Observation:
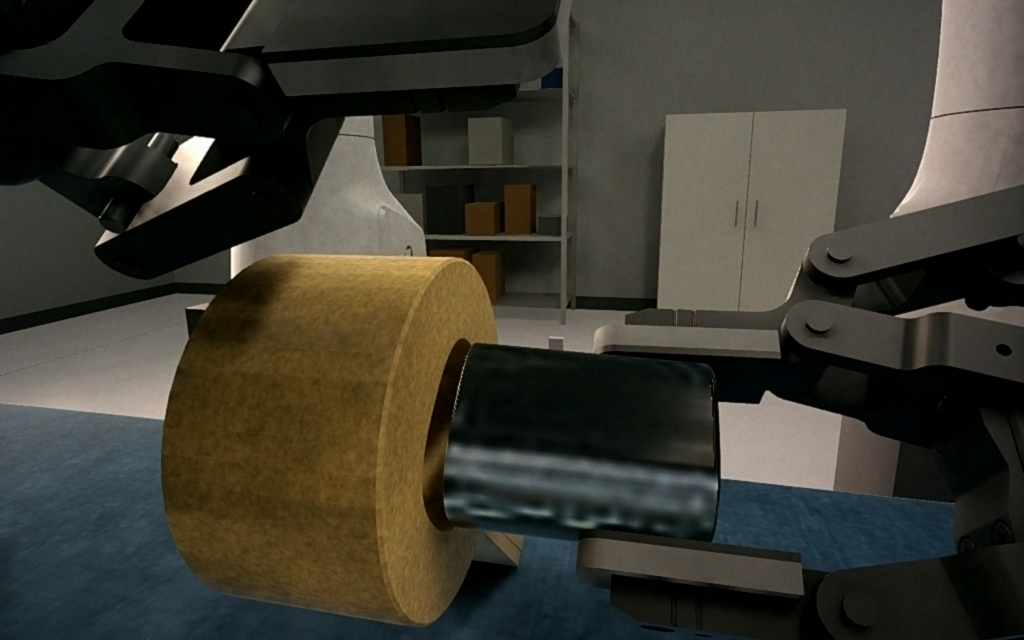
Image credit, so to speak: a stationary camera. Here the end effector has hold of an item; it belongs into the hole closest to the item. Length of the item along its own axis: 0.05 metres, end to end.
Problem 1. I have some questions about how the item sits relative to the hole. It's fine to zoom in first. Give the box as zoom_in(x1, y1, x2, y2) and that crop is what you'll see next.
zoom_in(320, 210, 750, 640)
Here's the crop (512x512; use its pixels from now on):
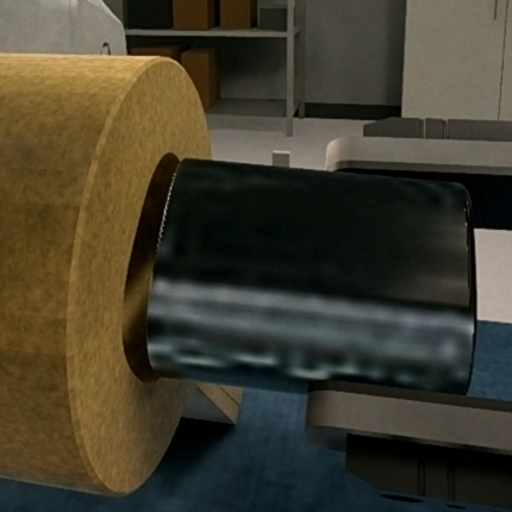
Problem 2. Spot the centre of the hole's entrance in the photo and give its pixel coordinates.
(163, 266)
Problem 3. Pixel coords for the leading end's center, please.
(174, 265)
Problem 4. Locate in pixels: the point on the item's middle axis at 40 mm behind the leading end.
(400, 289)
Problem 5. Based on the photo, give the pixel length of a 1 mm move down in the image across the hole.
5.7
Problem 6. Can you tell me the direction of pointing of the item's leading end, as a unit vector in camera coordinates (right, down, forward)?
[-0.99, -0.08, 0.14]
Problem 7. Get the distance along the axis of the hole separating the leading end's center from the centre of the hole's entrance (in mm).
1.9 mm
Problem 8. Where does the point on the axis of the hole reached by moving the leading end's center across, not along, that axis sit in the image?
(173, 267)
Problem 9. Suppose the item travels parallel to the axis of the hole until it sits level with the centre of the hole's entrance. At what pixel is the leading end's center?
(164, 264)
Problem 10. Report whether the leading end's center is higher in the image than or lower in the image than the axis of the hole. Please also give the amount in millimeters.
higher, 0.4 mm
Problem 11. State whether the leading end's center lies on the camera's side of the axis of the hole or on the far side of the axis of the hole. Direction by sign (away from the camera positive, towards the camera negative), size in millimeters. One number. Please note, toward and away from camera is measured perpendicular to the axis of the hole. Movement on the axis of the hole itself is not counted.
0.5
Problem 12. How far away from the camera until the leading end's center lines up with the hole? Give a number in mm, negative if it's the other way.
-0.5
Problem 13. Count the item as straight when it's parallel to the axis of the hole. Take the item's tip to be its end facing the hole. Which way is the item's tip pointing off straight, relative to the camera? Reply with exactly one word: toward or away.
toward
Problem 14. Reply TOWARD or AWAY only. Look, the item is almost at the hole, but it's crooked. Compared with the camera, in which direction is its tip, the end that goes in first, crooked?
TOWARD
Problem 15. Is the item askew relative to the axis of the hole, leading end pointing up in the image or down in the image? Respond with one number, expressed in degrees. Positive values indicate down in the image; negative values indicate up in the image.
-1.0
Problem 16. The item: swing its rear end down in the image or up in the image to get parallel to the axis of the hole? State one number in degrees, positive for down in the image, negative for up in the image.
-1.0
